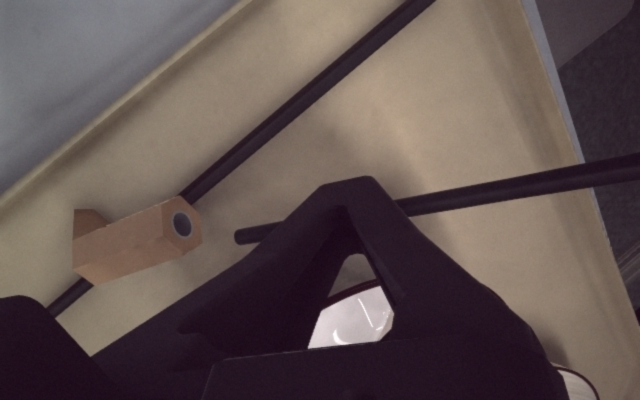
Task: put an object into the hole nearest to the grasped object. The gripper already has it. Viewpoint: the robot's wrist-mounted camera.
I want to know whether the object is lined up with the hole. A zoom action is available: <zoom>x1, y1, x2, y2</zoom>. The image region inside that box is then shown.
<zoom>120, 170, 290, 340</zoom>
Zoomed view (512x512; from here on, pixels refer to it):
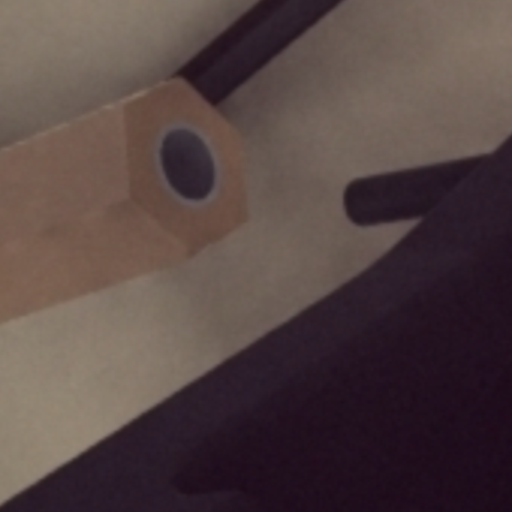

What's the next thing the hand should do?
Swing the object's tail end 8 degrees up in the image and 8 degrees closer to the camera, pivoting on its leading end. Shift the object 8 mm up in the image and 1 mm closer to the camera. Then guide it straight in.

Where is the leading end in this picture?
(350, 204)

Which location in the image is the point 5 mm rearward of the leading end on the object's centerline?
(402, 195)

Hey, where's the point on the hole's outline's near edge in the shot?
(163, 172)

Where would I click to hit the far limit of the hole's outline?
(212, 156)

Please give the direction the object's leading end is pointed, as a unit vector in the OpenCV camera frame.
[-0.94, 0.18, 0.29]

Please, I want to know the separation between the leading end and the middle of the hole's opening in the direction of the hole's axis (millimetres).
14 mm

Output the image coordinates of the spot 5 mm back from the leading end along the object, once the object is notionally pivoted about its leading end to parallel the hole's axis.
(396, 188)

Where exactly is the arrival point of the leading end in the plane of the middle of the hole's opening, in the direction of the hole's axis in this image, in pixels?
(226, 247)
